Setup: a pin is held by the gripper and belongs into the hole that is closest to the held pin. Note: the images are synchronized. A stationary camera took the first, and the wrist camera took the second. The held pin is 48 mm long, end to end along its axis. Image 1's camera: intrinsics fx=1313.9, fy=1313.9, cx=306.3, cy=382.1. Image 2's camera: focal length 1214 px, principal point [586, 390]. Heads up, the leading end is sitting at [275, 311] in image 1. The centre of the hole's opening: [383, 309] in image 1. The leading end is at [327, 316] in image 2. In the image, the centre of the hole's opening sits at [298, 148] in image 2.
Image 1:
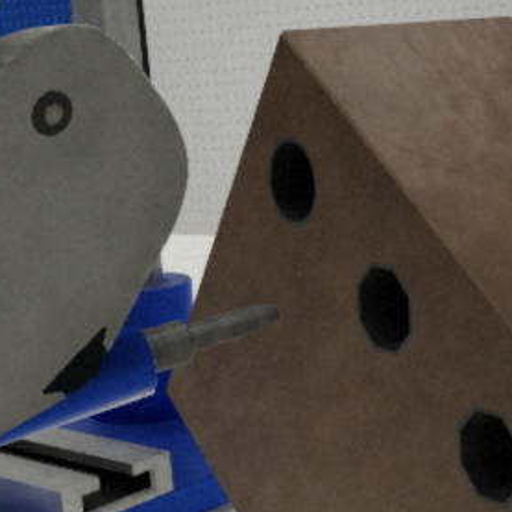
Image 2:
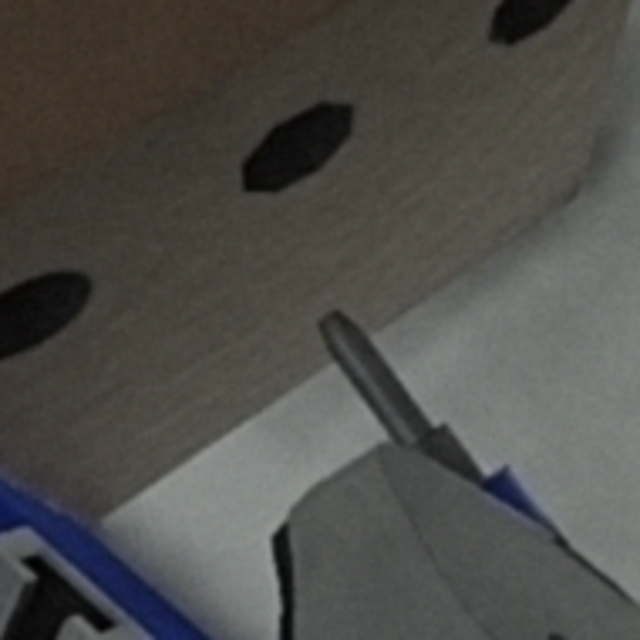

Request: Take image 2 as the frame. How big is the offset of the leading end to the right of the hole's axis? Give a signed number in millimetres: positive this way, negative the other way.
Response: -7.6
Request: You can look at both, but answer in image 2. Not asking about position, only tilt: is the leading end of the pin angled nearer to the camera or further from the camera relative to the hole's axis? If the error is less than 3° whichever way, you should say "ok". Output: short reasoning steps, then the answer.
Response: If it were straight, the pin would be seen about 72° from end-on
It's seen about 82° from end-on
Its tail end leans 82 - 72 = 10° further from the camera, so its leading end points nearer to the camera
Answer: nearer
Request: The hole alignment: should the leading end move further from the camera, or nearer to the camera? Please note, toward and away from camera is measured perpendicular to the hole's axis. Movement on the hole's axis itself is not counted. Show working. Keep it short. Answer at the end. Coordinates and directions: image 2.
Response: Image 2: leading end at [327, 316], hole at [298, 148]
Image 1: leading end at [275, 311], hole at [383, 309]
Let g be the gap along the axis, d the offset away from image 2's camera, and s the offset to the right in image 2
s ≈ -7.6 mm
In image 2 it looks 14.1 mm out along the axis: 0.91 g + 0.42 d + 0.01 s = 14.1
In image 1 it looks -3.0 mm across the axis (down is positive): 0.73 d + 0.68 s = -3.0
Solving: g = 14.2 mm, d = 3.0 mm
Answer: nearer
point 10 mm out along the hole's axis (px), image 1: [329, 320]
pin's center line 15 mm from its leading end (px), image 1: [185, 340]
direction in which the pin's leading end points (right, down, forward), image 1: [0.87, -0.31, 0.40]
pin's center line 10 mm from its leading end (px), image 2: [388, 399]
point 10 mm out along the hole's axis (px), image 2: [358, 227]
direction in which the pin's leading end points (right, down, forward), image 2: [-0.59, -0.81, -0.03]
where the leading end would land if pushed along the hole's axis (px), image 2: [243, 204]
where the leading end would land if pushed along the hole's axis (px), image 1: [352, 296]
